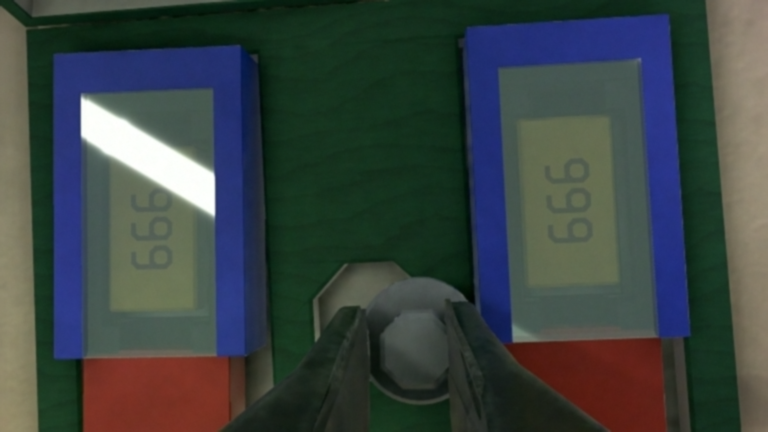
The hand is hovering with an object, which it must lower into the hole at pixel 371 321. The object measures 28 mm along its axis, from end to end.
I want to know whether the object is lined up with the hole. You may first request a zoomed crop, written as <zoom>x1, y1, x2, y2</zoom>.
<zoom>290, 62, 660, 432</zoom>
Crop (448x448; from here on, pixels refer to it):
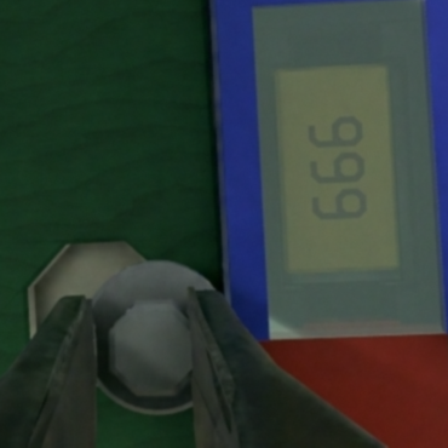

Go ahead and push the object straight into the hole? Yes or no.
No. Shift the object 1.23 cm to the left and 0.14 cm toward the top of the picture. Then guide it straight in.

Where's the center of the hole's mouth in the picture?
[98, 314]

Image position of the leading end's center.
[157, 330]

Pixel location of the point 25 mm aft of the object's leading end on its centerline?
[154, 348]

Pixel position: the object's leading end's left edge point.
[87, 330]

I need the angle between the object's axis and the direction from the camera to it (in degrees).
6°

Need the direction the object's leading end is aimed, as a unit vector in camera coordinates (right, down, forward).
[0.07, 0.05, 1.00]

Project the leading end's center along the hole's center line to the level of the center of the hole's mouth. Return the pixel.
[159, 321]

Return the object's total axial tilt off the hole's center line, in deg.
0°
